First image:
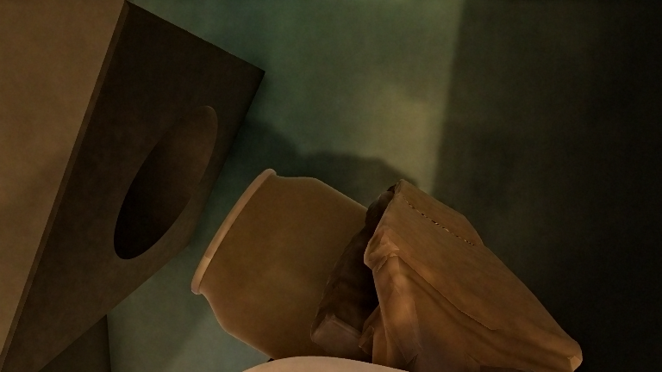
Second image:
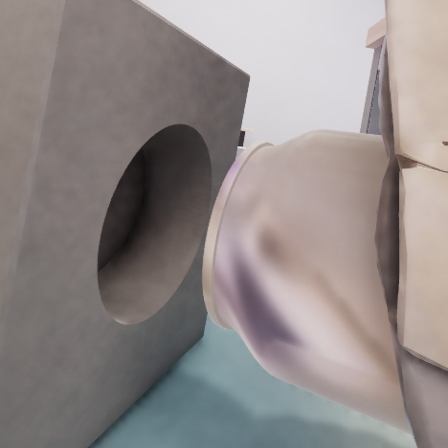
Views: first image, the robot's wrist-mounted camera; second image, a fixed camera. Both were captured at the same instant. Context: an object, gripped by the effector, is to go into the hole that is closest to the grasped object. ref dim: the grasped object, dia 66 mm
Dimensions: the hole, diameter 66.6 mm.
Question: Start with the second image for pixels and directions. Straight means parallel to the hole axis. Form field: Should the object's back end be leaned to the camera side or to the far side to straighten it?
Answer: The back end should be leaned 4° to the far side.
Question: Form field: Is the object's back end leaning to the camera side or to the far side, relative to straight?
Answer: The back end leans 4° to the camera side.
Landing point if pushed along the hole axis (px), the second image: (164, 207)
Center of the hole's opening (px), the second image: (167, 220)
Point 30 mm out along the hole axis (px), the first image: (242, 215)
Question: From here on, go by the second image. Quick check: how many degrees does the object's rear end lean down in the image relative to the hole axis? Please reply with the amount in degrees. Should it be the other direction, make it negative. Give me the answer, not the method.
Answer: -1
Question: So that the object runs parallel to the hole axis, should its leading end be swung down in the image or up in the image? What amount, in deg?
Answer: Up, 1°
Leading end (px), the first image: (233, 227)
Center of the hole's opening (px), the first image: (173, 182)
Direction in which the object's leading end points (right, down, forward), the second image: [-0.89, -0.12, 0.44]
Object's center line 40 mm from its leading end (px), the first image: (321, 278)
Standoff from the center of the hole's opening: 29.5 mm
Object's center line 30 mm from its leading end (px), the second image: (349, 256)
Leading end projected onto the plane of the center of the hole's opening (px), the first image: (163, 193)
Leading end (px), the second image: (247, 230)
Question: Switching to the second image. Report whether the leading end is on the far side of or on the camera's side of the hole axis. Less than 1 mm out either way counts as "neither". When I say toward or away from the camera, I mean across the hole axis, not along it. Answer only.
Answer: Camera's side
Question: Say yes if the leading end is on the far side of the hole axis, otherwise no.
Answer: No
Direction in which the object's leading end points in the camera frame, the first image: [-0.86, -0.51, -0.03]
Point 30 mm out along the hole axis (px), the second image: (249, 244)
